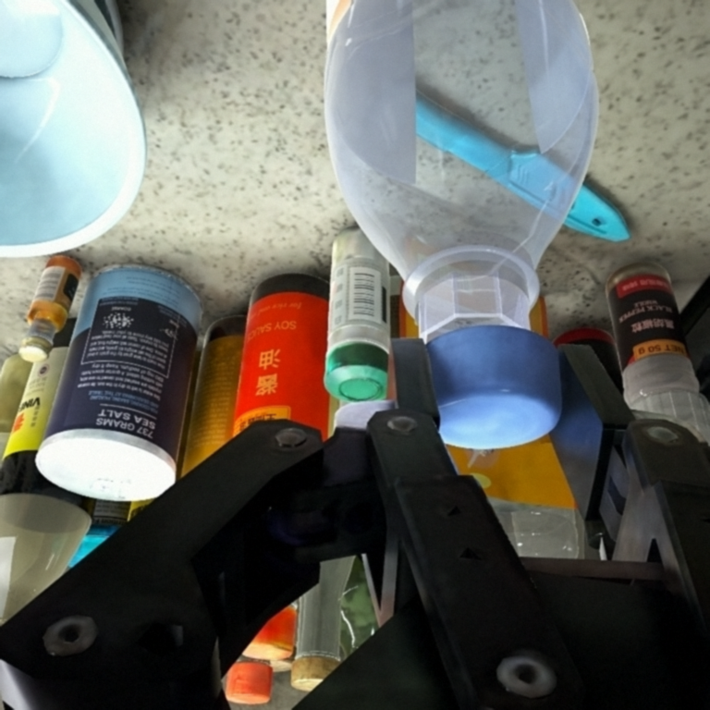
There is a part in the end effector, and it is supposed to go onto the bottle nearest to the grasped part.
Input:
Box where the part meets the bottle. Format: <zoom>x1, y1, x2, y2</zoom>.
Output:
<zoom>410, 210, 670, 470</zoom>
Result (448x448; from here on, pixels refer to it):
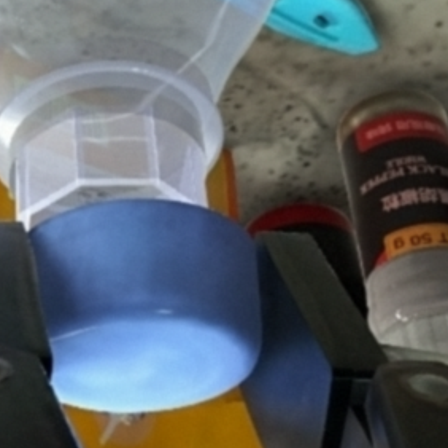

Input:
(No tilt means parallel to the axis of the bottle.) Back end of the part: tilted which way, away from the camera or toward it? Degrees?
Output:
Away from the camera, 5°

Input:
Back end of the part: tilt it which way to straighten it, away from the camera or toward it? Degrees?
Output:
Toward the camera, 5°

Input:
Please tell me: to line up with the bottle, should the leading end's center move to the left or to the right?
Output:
left

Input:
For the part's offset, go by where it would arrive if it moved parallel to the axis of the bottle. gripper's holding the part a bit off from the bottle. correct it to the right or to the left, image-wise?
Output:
to the left

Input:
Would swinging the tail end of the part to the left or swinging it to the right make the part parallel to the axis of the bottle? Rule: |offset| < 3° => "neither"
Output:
neither

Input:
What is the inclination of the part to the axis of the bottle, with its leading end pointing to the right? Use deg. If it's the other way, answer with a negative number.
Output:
1

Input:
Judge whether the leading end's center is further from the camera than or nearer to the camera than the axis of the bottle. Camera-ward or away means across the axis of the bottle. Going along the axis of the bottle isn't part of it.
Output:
nearer

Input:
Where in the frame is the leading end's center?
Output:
(130, 262)

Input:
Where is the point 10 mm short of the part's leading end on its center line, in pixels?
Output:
(134, 330)

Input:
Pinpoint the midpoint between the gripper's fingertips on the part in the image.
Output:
(129, 291)

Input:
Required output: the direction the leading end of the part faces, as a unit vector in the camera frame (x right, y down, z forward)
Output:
[0.03, -0.87, 0.50]

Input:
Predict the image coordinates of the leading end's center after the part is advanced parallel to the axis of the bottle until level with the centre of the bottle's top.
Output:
(127, 226)
